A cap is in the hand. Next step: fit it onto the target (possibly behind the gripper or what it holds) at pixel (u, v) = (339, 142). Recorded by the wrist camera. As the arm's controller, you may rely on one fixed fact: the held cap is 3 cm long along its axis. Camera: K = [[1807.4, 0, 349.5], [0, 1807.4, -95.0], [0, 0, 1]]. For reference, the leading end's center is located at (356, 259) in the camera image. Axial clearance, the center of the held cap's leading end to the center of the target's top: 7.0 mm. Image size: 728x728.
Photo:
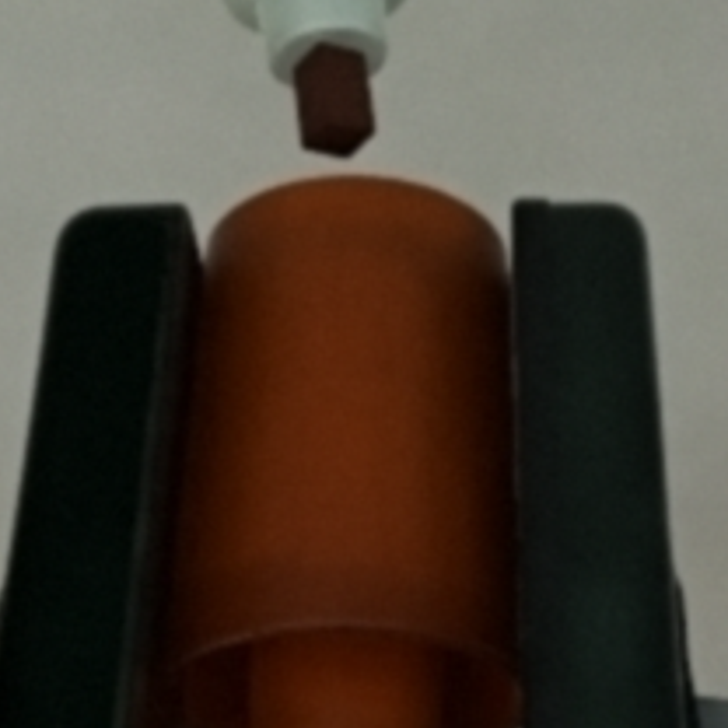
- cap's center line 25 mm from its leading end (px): (346, 687)
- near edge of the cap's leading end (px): (346, 171)
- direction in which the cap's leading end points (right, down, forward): [0.02, -0.73, 0.68]
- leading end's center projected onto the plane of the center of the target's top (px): (342, 158)

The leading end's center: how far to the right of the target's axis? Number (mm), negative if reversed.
+0.1

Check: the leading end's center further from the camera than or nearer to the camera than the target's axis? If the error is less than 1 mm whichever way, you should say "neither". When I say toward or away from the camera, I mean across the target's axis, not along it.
further

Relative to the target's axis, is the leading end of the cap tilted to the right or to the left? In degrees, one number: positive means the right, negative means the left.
+7.7

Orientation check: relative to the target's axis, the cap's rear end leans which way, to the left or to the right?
left

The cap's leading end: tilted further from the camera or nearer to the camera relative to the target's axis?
further

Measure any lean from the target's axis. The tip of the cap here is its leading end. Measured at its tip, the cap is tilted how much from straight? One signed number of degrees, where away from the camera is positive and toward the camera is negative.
+4.4°
